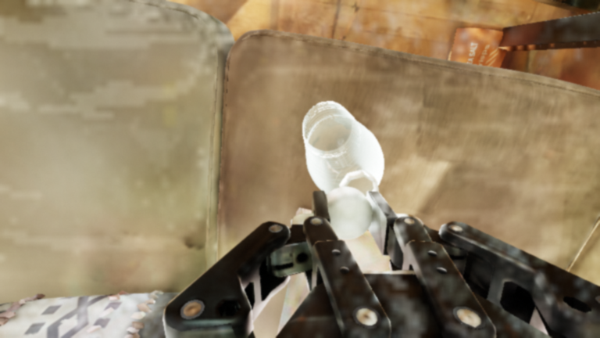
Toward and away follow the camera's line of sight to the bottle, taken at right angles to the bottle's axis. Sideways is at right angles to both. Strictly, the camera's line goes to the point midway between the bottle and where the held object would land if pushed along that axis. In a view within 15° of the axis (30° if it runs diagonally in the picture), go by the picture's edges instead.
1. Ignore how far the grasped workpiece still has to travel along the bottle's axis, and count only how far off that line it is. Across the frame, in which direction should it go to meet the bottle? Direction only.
right

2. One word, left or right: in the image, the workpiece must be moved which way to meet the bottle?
right

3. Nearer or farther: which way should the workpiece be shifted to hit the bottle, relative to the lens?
Nearer

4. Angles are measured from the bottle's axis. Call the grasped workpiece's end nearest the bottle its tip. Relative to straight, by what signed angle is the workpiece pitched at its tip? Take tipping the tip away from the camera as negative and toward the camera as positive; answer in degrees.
-6°
